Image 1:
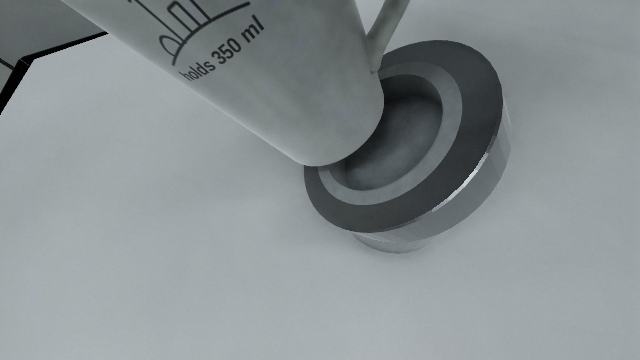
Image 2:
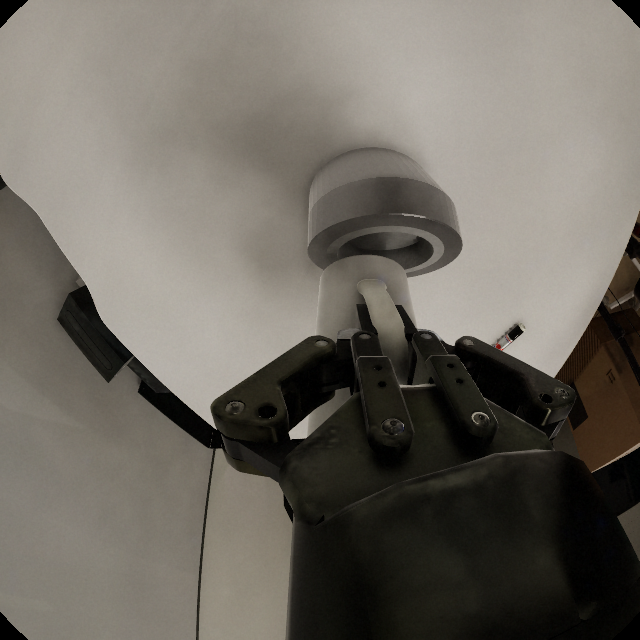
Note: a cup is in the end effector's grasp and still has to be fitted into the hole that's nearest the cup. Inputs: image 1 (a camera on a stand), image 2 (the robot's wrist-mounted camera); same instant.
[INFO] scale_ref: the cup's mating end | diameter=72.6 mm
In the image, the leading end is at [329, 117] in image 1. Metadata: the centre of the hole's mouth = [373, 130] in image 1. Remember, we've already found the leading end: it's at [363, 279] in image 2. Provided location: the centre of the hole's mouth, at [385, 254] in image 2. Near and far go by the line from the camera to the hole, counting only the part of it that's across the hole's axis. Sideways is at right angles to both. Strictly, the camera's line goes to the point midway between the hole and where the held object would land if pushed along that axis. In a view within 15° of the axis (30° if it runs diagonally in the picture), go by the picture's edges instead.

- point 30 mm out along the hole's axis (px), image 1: [341, 100]
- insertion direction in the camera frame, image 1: [0.67, 0.35, 0.65]
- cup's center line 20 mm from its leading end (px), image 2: [364, 301]
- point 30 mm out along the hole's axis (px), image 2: [387, 292]
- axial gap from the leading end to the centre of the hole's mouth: 12.1 mm
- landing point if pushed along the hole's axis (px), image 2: [362, 266]
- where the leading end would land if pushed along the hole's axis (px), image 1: [341, 127]
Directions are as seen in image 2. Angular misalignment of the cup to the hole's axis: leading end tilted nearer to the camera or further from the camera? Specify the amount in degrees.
further, 12 degrees
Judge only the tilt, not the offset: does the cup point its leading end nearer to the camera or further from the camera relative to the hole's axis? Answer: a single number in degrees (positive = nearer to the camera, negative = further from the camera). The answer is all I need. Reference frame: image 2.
-12
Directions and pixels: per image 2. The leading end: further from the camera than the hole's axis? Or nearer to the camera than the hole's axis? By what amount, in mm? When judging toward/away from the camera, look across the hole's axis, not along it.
further, 20.7 mm
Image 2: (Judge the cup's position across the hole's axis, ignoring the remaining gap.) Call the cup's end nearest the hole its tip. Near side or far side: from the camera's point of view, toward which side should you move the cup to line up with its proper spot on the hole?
Near side
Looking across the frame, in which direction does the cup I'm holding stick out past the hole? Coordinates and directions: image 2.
To the left.
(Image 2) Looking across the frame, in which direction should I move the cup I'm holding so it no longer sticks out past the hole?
To the right.
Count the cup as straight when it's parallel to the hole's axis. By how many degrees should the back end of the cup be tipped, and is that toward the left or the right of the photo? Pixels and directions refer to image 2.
2°, toward the left.
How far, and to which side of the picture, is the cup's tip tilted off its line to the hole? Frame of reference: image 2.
2° to the left
